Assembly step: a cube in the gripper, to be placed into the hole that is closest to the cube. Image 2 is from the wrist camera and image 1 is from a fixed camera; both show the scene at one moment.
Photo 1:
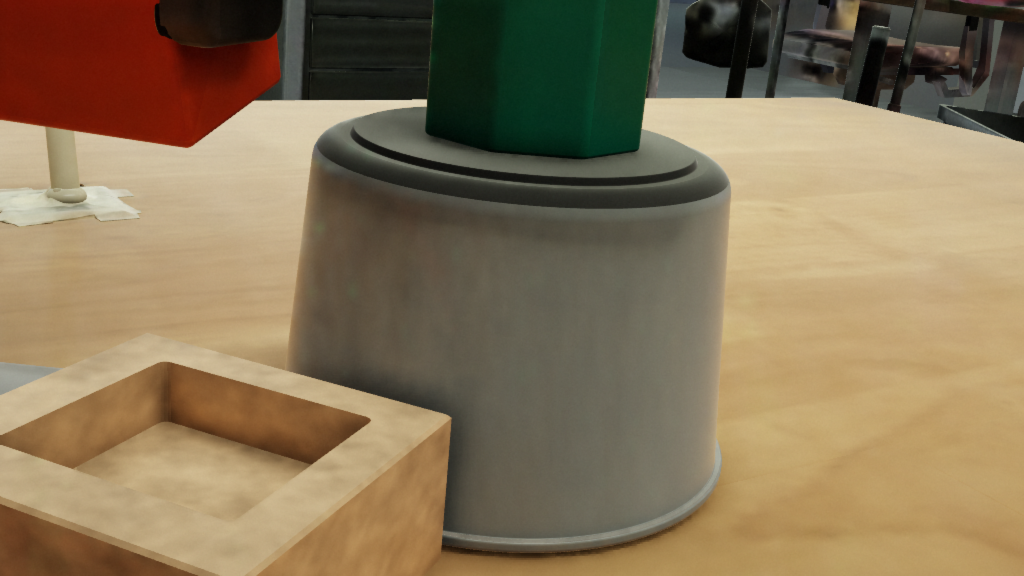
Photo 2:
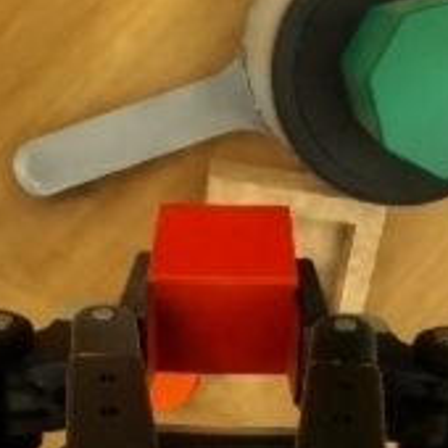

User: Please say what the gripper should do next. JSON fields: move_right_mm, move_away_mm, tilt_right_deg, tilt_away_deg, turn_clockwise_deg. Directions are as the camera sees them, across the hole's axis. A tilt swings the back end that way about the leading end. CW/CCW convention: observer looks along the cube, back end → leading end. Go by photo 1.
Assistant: {"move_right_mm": 6.8, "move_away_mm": -28.3, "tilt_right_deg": 7, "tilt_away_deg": 11, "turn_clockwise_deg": 8}

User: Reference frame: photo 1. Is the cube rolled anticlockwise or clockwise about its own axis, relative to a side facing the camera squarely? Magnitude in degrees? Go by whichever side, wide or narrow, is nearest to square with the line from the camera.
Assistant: Clockwise, 35°

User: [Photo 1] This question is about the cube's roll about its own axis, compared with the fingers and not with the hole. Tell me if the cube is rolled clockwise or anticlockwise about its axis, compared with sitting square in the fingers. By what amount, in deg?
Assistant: Anticlockwise, 2°
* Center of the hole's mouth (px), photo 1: [192, 429]
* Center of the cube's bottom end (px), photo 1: [140, 100]
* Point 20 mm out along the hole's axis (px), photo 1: [192, 294]
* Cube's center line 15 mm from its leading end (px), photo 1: [125, 1]
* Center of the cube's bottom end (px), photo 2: [224, 249]
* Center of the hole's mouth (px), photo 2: [288, 265]
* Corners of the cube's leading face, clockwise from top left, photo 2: [158, 200], [291, 203], [285, 294], [162, 292]
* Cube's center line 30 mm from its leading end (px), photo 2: [223, 322]
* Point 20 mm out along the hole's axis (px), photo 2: [294, 289]
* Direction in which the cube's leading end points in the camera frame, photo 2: [-0.10, -0.44, 0.89]
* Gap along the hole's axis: 41 mm
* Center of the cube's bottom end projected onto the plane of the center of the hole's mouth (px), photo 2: [225, 204]
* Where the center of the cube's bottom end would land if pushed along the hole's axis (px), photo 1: [144, 353]
